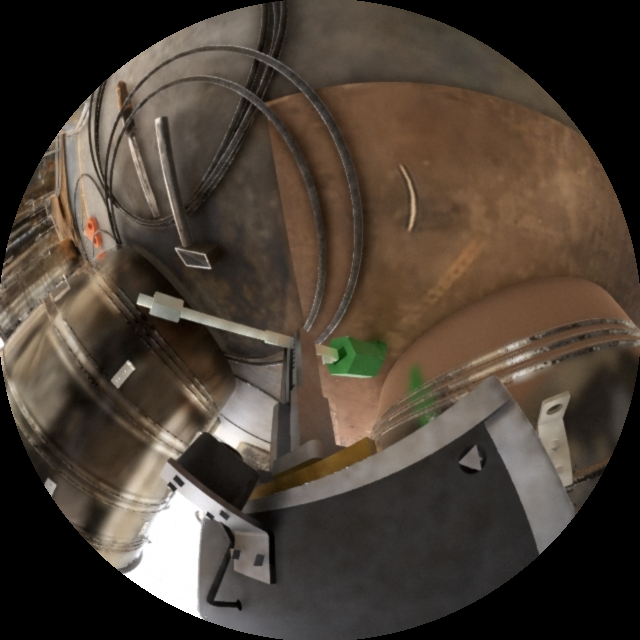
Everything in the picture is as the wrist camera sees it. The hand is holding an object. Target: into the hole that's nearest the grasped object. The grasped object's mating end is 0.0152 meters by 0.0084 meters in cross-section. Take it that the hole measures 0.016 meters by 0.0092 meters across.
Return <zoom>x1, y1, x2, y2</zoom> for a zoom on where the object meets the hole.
<zoom>280, 310, 380, 410</zoom>
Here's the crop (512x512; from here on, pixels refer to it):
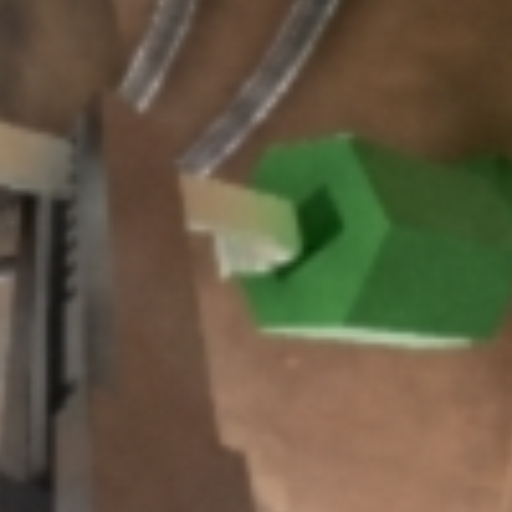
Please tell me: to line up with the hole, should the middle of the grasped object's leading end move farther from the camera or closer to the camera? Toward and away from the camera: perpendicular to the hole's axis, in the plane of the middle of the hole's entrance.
Closer
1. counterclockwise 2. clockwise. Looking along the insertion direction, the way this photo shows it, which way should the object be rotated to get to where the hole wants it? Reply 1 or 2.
1
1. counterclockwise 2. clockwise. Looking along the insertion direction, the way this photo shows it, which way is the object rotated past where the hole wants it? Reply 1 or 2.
2
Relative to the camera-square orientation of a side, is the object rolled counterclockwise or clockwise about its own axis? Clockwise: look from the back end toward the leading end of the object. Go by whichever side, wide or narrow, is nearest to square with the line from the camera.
Counterclockwise
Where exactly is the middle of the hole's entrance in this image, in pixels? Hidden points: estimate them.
(302, 233)
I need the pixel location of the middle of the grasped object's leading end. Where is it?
(275, 243)
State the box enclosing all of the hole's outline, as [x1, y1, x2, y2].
[260, 183, 346, 283]
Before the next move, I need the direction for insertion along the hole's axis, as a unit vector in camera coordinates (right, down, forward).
[0.70, 0.25, 0.67]
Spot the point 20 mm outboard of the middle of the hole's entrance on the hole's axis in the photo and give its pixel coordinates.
(217, 215)
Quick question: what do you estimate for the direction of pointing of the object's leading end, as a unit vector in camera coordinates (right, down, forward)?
[0.70, 0.26, 0.66]
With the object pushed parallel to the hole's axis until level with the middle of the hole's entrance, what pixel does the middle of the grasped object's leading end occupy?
(284, 245)
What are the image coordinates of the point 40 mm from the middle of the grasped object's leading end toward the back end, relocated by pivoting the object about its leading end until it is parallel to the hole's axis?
(87, 204)
